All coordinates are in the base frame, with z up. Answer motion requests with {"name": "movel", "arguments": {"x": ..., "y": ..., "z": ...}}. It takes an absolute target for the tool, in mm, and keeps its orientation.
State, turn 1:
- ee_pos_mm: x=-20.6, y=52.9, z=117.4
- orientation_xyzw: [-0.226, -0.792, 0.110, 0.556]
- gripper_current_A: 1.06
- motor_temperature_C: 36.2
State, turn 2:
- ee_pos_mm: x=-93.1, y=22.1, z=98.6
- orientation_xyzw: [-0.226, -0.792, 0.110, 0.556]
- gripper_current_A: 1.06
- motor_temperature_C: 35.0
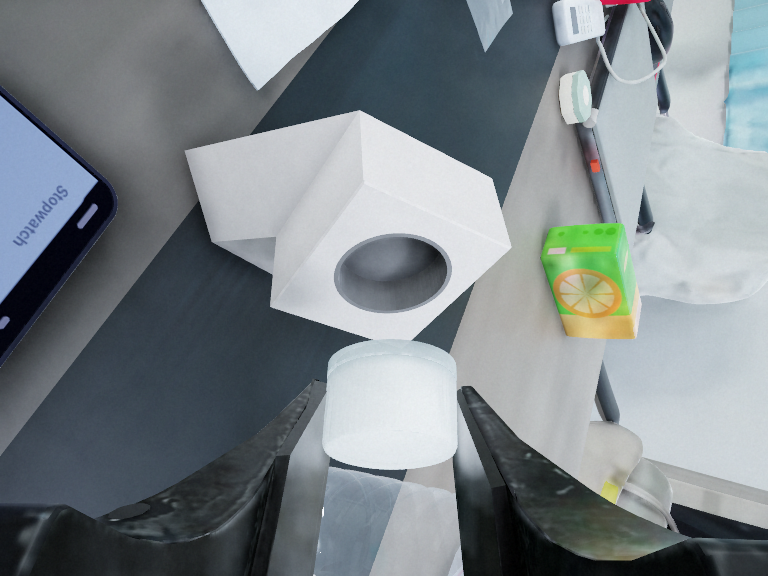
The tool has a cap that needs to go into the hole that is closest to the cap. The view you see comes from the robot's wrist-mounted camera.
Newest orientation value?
[-0.226, -0.792, 0.110, 0.556]

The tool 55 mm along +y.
{"name": "movel", "arguments": {"x": -93.1, "y": 77.1, "z": 98.6}}
